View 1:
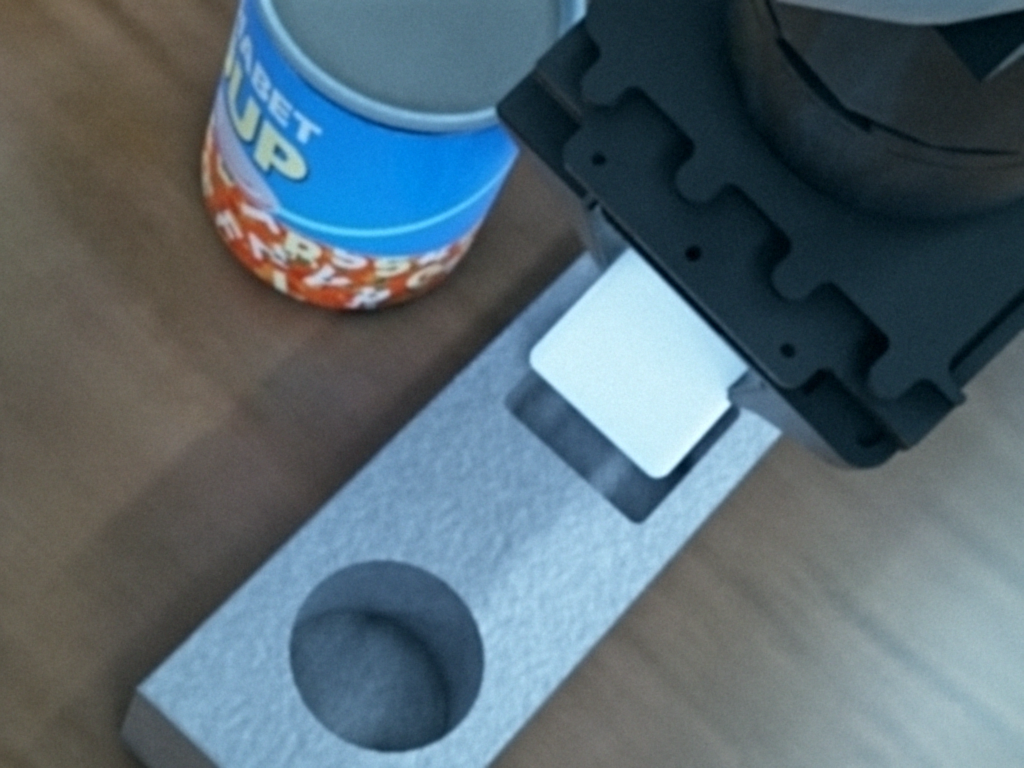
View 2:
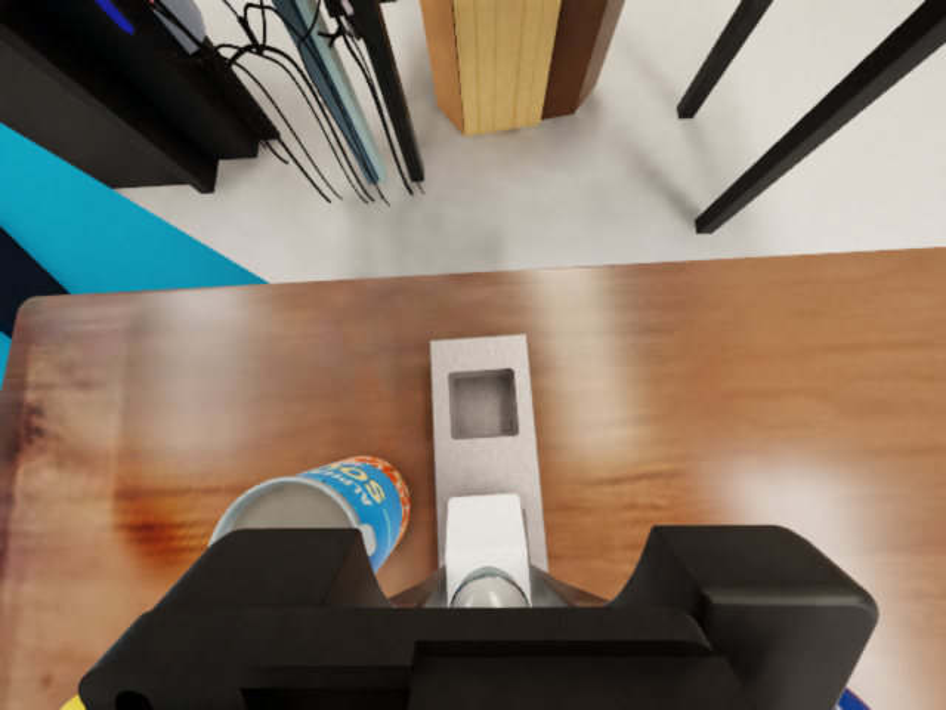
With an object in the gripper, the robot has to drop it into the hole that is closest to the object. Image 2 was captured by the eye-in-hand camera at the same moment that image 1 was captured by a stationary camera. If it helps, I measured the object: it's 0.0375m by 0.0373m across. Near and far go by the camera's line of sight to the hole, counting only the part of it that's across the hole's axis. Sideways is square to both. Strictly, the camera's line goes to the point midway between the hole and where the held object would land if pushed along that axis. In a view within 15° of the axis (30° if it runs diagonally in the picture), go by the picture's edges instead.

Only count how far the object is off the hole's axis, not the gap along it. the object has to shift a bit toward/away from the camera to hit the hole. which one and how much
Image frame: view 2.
away, 8.9 mm

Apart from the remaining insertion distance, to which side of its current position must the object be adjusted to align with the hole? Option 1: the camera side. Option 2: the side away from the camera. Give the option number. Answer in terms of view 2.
2

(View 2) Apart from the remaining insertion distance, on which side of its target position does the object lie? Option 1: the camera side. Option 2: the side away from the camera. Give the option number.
1

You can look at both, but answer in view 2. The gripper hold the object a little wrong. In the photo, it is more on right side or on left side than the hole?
Left side

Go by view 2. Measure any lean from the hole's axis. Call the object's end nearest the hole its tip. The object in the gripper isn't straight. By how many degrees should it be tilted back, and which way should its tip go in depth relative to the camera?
4°, tip away from the camera

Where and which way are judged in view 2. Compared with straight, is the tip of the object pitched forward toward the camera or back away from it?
The tip is pitched forward toward the camera.

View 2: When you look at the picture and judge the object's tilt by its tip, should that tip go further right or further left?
The tip should go further right.

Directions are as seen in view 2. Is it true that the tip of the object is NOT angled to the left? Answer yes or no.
no

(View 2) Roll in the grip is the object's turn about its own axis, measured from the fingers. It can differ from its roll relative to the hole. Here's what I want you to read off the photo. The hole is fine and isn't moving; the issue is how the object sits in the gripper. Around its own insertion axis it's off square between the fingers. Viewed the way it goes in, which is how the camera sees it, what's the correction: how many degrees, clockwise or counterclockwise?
3 degrees clockwise
